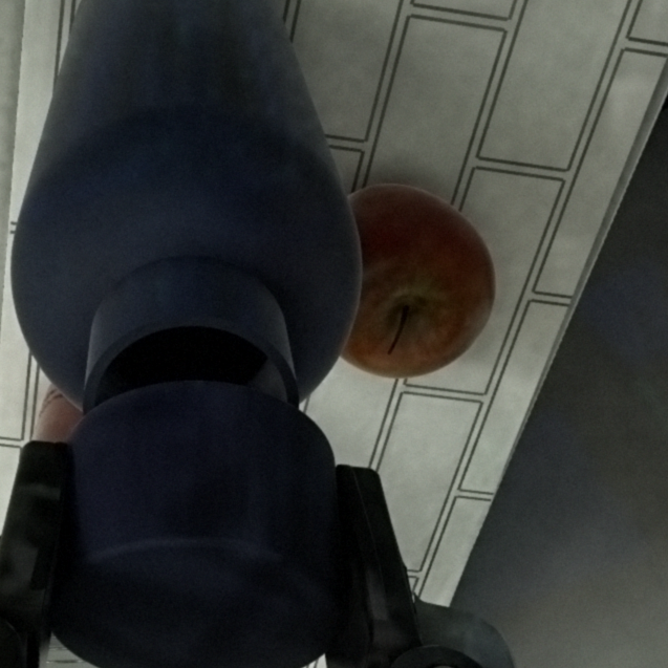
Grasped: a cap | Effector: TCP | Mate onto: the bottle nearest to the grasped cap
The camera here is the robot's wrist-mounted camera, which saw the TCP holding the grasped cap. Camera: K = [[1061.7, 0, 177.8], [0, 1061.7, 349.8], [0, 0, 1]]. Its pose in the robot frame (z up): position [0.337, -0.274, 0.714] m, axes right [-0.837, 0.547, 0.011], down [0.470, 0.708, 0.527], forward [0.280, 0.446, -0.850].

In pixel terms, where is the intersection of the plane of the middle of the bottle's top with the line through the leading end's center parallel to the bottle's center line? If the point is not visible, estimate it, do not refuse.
x=196, y=411
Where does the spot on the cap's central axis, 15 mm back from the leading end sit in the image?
x=196, y=547
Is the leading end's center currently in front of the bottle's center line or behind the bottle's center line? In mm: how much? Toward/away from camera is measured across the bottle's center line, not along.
0 mm
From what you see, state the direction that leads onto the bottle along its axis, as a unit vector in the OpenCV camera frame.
[-0.01, -0.53, 0.85]
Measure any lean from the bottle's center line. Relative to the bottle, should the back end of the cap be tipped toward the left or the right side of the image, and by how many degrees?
Toward the right side, 3 degrees
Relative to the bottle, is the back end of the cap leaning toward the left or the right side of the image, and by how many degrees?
Toward the left side, 3 degrees
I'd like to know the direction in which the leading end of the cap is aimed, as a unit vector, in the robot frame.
[-0.19, -0.21, -0.96]
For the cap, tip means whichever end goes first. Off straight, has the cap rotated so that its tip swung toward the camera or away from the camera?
Toward the camera
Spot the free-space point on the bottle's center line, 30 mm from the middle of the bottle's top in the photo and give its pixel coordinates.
x=195, y=528
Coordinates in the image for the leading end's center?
x=198, y=464
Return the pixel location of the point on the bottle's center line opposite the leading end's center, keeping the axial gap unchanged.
x=192, y=462
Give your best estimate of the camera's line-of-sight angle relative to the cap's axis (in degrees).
54
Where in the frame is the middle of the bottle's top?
x=190, y=409
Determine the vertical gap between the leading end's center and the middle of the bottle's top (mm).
15
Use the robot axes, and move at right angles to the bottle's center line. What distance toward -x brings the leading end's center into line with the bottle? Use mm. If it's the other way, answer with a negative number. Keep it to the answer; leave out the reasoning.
0
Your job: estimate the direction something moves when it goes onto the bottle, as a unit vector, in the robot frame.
[0.00, 0.00, -1.00]
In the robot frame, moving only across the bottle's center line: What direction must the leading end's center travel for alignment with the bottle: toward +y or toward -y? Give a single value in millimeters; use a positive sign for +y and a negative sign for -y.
-1
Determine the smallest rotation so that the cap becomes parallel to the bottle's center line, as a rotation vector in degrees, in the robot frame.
[12, -11, 0]
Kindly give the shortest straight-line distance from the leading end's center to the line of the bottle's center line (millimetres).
1
